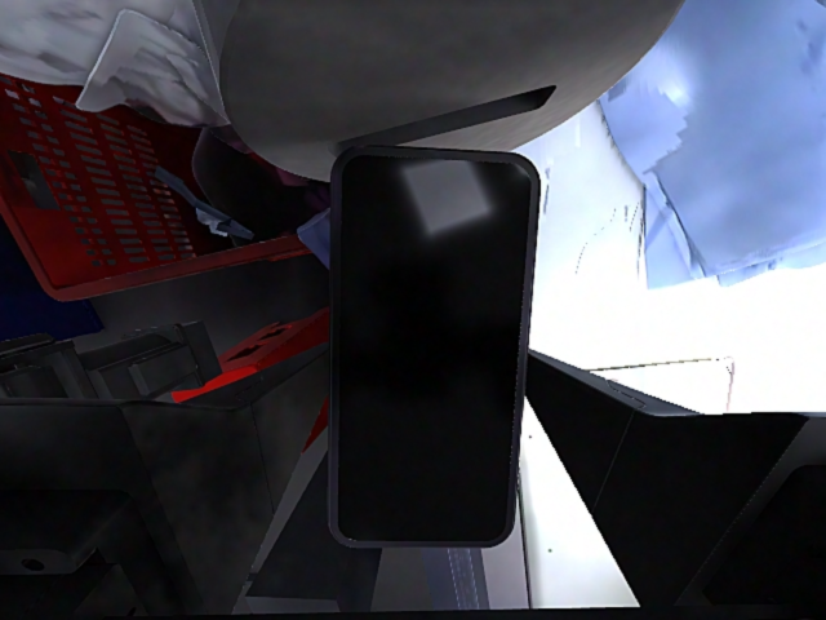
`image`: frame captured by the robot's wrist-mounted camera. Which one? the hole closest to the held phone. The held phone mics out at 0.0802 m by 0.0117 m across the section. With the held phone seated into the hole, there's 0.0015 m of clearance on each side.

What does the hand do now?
Tilt the held phone's tail end 11° to the right and 10° further from the camera, pivoting on its leading end. Roll it 8° anticlockwise, as seen from its tail end. Then slide it straight in.
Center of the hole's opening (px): x=433, y=126
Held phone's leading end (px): x=437, y=153
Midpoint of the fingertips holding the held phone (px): x=422, y=356
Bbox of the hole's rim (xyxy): [322, 83, 560, 159]
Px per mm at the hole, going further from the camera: 1.3
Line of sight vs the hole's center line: 67°
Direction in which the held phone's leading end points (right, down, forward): [0.04, -1.00, -0.08]
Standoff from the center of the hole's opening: 9.0 mm
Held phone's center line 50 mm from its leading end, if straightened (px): x=455, y=280
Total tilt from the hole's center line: 15°
